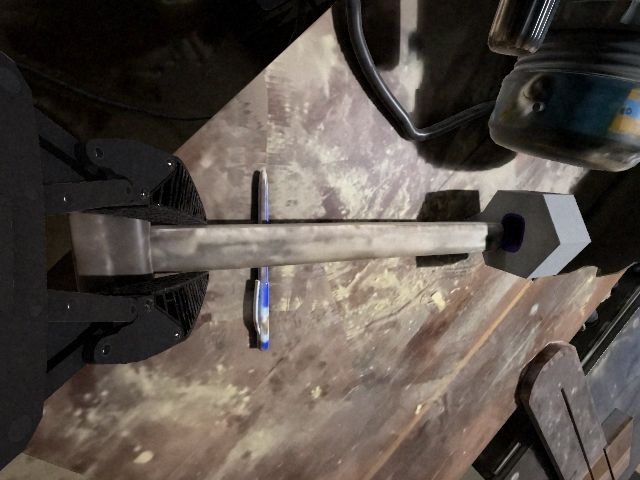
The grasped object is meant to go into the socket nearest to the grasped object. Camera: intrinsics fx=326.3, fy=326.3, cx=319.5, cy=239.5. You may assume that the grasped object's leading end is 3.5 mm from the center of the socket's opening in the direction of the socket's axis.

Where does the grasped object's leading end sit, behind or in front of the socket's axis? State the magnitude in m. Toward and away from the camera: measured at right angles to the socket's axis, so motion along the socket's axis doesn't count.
0.013 m behind

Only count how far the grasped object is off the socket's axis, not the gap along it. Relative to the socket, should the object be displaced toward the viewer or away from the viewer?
Toward the viewer

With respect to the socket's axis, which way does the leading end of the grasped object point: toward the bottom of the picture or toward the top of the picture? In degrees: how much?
1° down

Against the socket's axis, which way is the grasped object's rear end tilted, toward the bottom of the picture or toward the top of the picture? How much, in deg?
1° up

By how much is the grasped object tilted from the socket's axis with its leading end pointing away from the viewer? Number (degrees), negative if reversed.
+1
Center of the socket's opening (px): (511, 232)
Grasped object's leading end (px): (495, 236)
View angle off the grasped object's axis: 38°
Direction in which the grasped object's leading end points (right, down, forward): [0.91, -0.04, 0.41]
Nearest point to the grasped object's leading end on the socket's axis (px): (508, 233)
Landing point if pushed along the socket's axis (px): (498, 236)
